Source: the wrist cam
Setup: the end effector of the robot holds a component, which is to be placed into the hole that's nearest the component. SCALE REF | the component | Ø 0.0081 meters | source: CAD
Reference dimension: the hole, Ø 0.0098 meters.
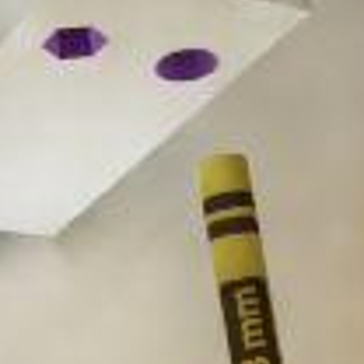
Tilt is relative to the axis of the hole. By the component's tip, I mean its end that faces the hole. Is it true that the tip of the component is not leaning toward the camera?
No
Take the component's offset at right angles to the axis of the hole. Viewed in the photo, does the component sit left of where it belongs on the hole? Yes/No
No
